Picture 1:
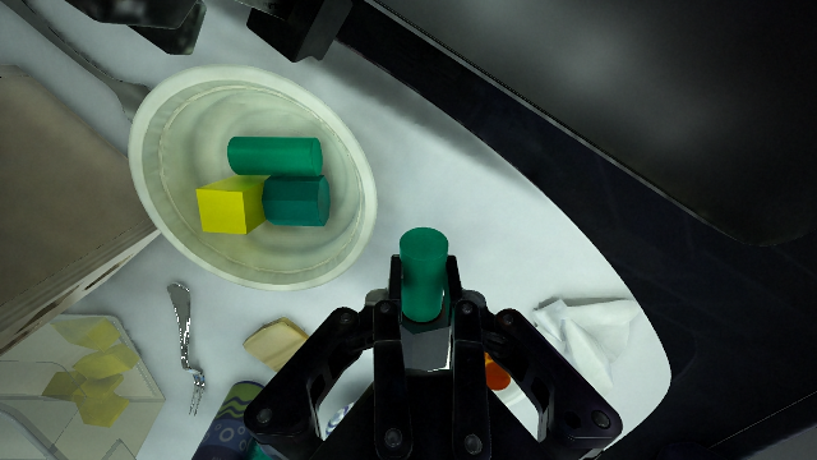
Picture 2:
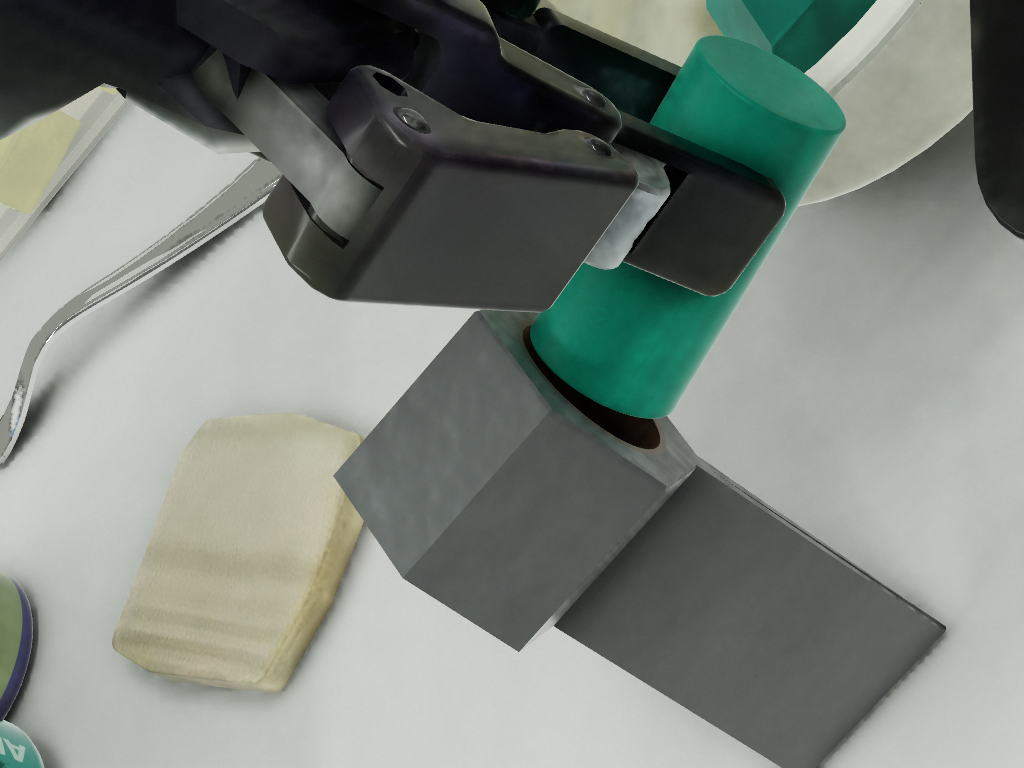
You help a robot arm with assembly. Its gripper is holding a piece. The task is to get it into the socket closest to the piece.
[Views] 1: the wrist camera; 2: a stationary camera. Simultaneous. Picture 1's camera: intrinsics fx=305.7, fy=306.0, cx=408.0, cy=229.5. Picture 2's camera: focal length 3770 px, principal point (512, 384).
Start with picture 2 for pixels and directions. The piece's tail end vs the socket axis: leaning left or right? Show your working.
Leading end at (602, 369)
50 mm back along its center line: (744, 129)
If it were straight, that would be at (792, 153)
The difference has a component of 51.6 px left
At about 6.03 px/mm, that's 51.6 / 6.03 = 8.6 mm
Its tail end leans asin(8.6 / 50) = 10° that way, so its leading end points right
Final answer: left
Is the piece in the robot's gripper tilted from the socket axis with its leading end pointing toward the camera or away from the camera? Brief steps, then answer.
If it were straight, the piece would be seen about 74° from end-on
It's seen about 67° from end-on
Its tail end leans 74 - 67 = 7° toward the camera, so its leading end points away from the camera
Final answer: away
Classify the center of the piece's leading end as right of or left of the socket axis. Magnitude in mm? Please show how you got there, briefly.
Leading end at (602, 369), socket at (591, 386)
Gap along the axis ≈ 3.6 mm
Pushed straight in, it lands at (588, 384)
Its miss has a component of 4.0 px left
Scale that way ≈ 5.85 px/mm
Offset = 4.0 / 5.85 = 0.7 mm
Final answer: 0.7 mm left
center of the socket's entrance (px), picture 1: (421, 308)
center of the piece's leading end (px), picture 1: (421, 304)
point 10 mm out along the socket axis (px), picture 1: (422, 297)
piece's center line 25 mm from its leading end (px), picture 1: (422, 281)
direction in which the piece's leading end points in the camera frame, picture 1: [0.00, 0.76, 0.65]
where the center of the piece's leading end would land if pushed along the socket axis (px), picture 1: (421, 308)
